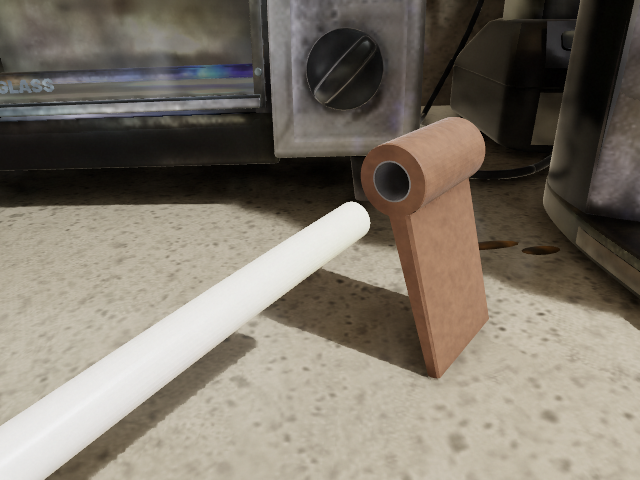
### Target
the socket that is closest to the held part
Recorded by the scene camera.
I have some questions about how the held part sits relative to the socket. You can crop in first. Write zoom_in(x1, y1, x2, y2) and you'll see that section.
zoom_in(250, 110, 410, 270)
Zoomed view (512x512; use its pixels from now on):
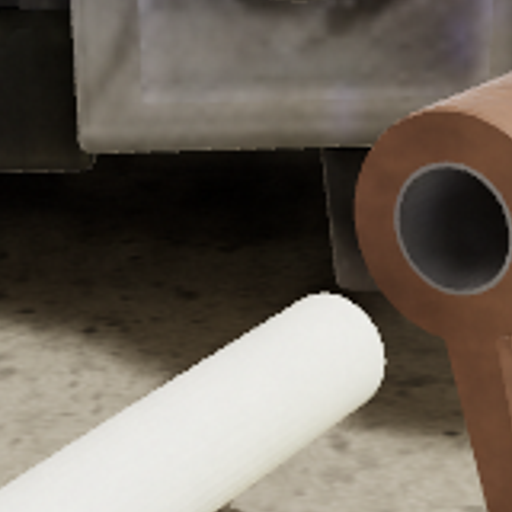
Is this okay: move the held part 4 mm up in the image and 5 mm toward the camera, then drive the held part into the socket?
No. Tilt the held part's tail end 3 degrees up in the image and 3 degrees toward the camera, pivoting on its leading end. Then make that move, and guide it straight in.
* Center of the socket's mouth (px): (452, 229)
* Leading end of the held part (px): (346, 341)
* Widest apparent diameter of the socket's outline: 128 px
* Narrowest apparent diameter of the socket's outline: 105 px
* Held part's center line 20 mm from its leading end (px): (194, 442)
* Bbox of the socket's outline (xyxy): [399, 167, 509, 290]
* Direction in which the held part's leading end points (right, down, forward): [0.64, -0.42, 0.65]
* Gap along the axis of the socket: 14 mm
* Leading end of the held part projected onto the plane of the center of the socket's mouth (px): (434, 292)
